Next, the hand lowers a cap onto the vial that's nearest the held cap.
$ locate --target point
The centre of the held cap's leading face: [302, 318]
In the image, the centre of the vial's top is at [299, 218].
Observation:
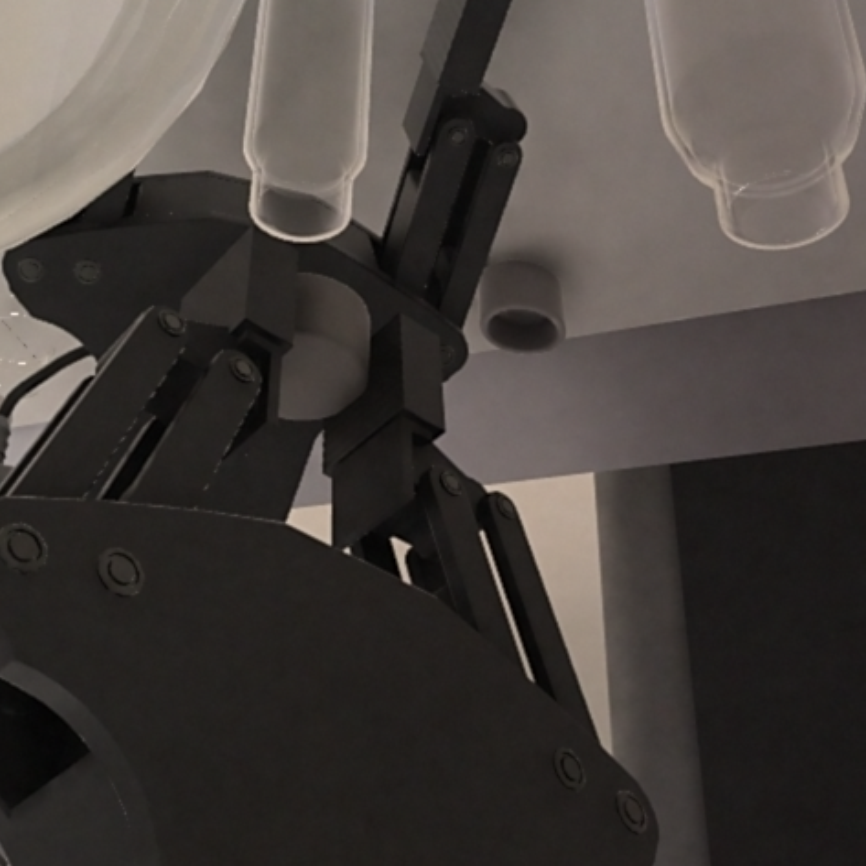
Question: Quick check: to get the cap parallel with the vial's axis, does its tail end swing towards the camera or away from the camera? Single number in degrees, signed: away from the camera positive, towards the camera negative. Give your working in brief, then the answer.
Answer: If it were straight, the cap would be seen about 58° from end-on
It's seen about 46° from end-on
Its tail end leans 58 - 46 = 12° towards the camera, so its leading end points away from the camera
So: 12

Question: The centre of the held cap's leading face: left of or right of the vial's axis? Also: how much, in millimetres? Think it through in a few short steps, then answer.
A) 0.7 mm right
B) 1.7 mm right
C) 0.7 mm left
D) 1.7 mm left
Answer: Leading end at [302, 318], vial at [299, 218]
Gap along the axis ≈ 18.1 mm
Pushed straight on, it lands at [309, 222]
Its miss has a component of 11.0 px right
Scale that way ≈ 6.31 px/mm
Offset = 11.0 / 6.31 = 1.7 mm
So: B

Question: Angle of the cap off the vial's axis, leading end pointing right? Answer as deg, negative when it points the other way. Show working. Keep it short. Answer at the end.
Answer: Leading end at [302, 318]
10 mm back along its center line: [298, 367]
If it were straight, that would be at [298, 375]
The difference has a component of 1.0 px left
At about 6.84 px/mm, that's 1.0 / 6.84 = 0.1 mm
Its tail end leans asin(0.1 / 10) = 1° that way, so its leading end points right
So: 1
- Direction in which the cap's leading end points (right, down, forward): [0.06, -0.73, 0.68]
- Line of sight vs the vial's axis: 53°
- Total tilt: 12°
